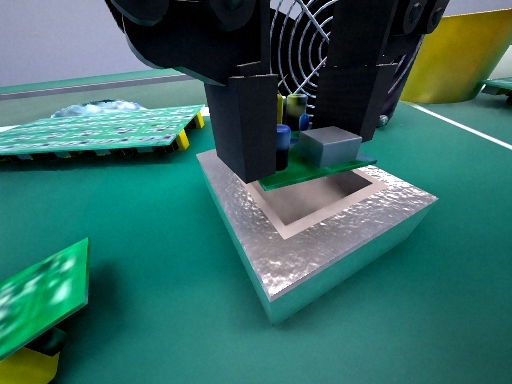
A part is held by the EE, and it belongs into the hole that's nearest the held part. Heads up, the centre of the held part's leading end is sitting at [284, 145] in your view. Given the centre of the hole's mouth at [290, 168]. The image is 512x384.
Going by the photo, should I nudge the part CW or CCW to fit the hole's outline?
Nudge it 6° CCW.
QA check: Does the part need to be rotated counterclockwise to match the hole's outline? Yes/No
Yes
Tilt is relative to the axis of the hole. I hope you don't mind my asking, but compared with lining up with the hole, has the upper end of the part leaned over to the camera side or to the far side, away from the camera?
Far side
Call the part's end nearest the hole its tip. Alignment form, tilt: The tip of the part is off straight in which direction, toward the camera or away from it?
The tip is off straight by 5° toward the camera.
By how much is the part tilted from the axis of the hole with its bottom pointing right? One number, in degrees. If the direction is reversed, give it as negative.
-3
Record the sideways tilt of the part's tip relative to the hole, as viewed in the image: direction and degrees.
Left, 3°
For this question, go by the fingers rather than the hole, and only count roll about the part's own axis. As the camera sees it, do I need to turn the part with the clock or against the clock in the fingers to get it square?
against
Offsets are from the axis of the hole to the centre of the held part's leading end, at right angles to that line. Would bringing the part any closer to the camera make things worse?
Yes
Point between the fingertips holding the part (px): [298, 144]
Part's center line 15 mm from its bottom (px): [287, 101]
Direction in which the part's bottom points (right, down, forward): [0.03, 0.80, 0.60]
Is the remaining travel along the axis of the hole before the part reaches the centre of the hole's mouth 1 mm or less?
No
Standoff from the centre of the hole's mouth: 14.3 mm
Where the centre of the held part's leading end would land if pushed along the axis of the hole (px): [283, 176]
